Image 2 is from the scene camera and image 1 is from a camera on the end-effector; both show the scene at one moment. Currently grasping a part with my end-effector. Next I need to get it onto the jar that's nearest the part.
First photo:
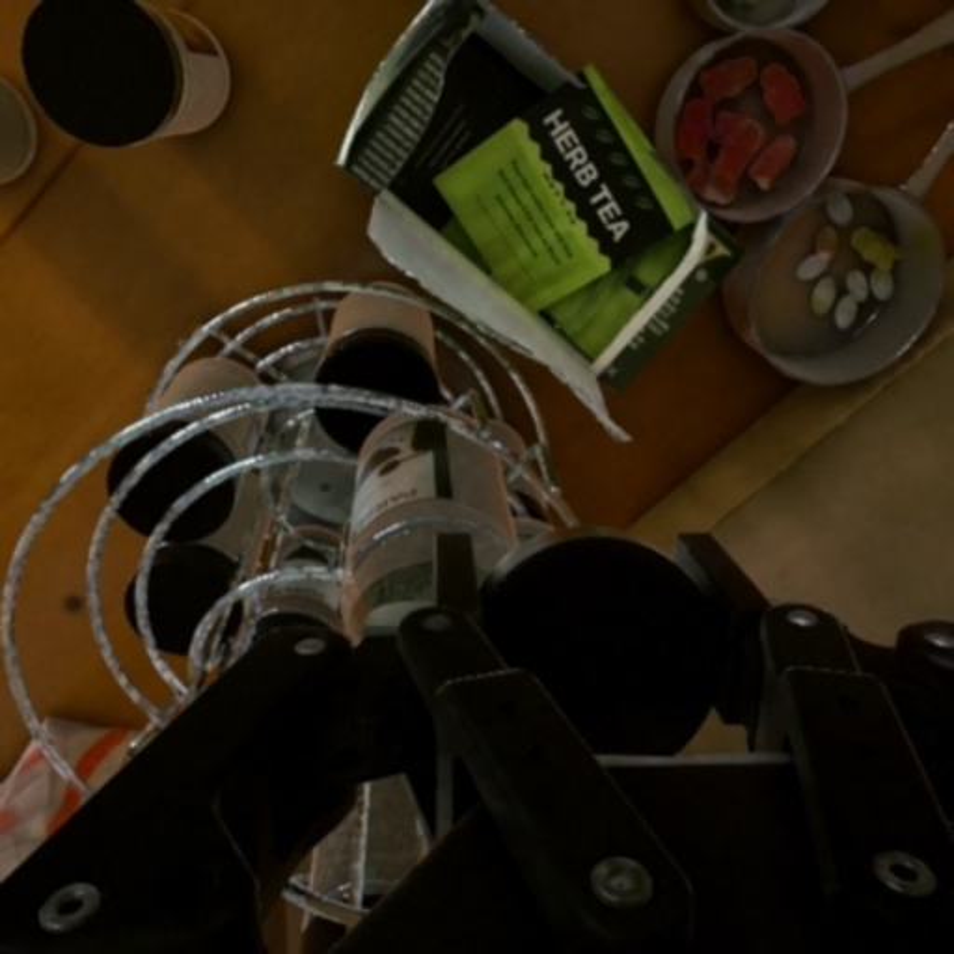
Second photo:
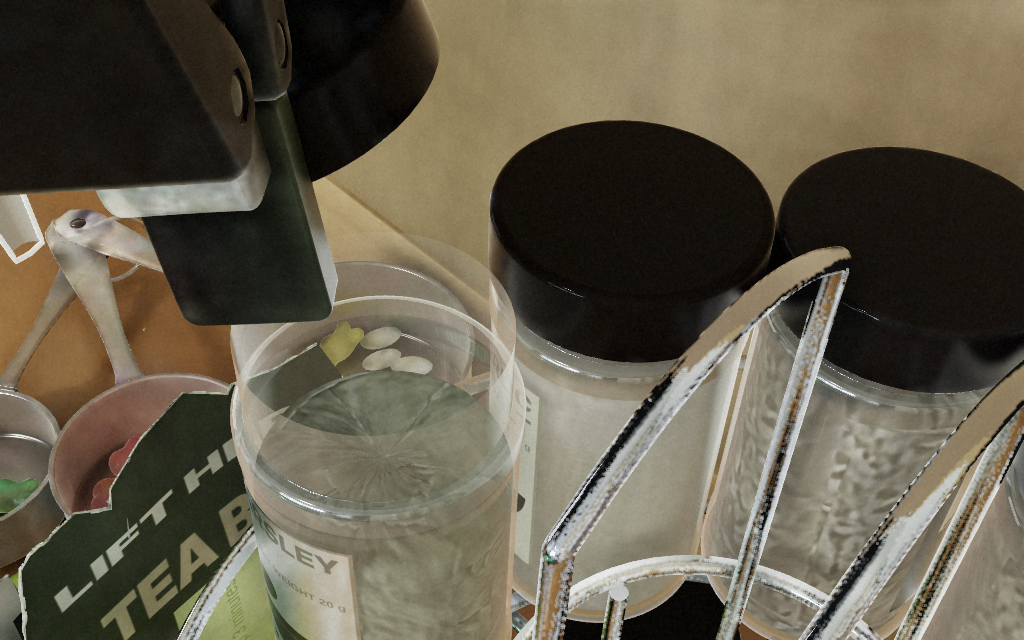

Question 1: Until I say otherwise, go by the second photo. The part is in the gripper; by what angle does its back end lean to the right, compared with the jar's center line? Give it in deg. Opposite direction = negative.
-19

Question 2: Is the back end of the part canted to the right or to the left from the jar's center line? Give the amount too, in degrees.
19 degrees left

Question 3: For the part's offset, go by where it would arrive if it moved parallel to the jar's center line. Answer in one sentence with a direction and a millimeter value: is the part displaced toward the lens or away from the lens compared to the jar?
It is displaced 28.5 mm away from the lens.

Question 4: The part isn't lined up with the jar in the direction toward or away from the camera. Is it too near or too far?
Too far
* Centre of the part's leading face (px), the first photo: (584, 643)
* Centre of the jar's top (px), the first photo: (436, 603)
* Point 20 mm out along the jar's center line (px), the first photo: (439, 657)
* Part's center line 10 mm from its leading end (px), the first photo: (593, 660)
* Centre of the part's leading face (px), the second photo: (294, 93)
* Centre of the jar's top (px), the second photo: (379, 393)
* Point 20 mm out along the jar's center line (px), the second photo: (372, 296)
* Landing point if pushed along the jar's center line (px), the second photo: (314, 267)
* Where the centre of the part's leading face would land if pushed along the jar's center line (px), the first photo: (555, 551)

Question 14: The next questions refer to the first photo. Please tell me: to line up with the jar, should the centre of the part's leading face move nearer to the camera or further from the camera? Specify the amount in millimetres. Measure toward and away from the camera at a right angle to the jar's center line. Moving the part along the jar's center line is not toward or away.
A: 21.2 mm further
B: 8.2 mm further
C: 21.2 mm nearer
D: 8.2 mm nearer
B

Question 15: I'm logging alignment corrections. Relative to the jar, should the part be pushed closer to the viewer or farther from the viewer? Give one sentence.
It should be pushed farther from the viewer.
